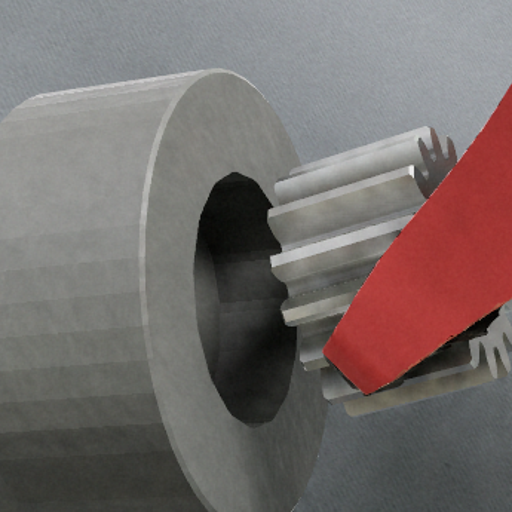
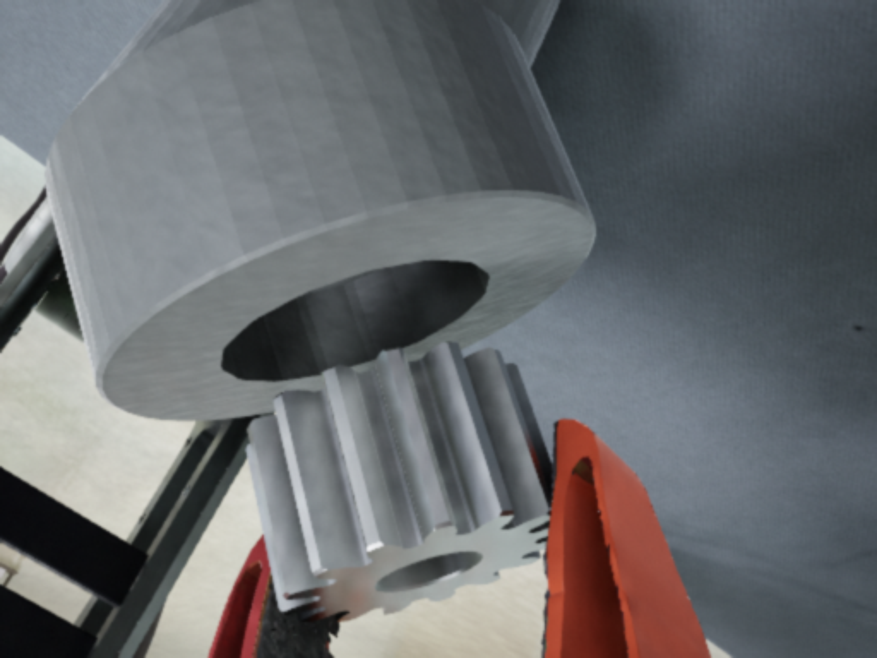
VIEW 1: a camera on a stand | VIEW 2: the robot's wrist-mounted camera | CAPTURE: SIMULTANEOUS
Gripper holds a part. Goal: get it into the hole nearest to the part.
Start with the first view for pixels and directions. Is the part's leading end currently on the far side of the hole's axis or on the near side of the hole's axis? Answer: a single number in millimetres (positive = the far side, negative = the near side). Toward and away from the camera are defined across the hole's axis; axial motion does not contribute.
-0.4
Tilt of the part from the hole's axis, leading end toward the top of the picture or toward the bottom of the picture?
down
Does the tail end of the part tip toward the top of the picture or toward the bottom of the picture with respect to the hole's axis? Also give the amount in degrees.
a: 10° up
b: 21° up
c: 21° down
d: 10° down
a
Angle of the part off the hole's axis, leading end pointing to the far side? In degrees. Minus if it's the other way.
1
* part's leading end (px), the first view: (325, 292)
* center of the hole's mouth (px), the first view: (248, 299)
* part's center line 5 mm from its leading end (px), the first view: (353, 284)
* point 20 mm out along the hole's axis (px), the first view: (360, 289)
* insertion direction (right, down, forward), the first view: [-0.91, 0.10, 0.40]
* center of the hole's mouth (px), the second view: (358, 325)
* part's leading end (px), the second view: (384, 411)
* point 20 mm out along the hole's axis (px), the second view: (399, 446)
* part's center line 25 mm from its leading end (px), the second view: (428, 570)
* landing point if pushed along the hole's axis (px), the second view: (355, 326)
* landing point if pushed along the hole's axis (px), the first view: (247, 299)
